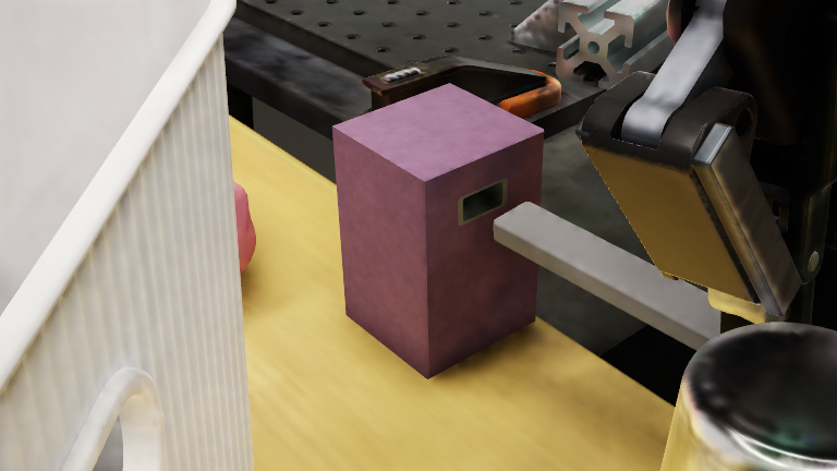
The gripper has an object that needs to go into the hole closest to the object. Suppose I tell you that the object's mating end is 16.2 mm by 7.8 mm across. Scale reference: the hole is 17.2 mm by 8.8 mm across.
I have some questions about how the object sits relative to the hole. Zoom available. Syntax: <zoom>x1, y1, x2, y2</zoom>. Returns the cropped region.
<zoom>420, 140, 640, 360</zoom>
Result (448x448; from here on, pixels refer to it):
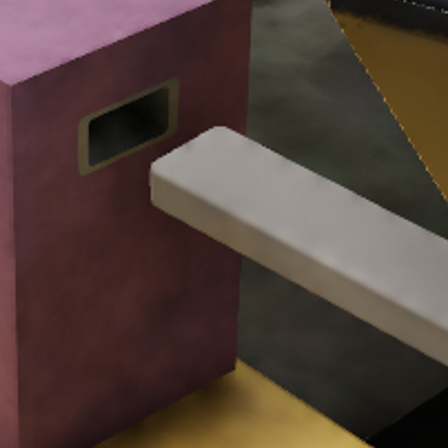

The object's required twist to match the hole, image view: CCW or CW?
CW

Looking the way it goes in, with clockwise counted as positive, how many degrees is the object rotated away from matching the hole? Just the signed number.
-5

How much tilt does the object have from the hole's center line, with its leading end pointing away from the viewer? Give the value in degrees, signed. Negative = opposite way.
-5

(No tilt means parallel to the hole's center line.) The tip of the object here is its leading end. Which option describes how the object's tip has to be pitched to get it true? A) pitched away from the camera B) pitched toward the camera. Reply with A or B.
A

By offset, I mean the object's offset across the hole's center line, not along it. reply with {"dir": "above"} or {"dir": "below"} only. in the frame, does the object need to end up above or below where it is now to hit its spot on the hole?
{"dir": "above"}

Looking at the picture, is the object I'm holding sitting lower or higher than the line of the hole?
lower

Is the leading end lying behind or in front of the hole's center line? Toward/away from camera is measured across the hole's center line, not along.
Behind

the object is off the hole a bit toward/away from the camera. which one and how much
away, 2.4 mm
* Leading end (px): (179, 161)
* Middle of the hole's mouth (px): (129, 126)
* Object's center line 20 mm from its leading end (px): (277, 214)
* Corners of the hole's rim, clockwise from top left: (88, 120), (169, 84), (168, 131), (88, 168)
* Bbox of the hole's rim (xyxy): [88, 84, 169, 168]
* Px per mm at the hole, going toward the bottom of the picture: 6.3
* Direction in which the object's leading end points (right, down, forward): [-0.70, -0.41, 0.59]
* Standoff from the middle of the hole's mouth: 10.4 mm
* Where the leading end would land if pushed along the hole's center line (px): (134, 135)
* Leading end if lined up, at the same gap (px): (173, 152)
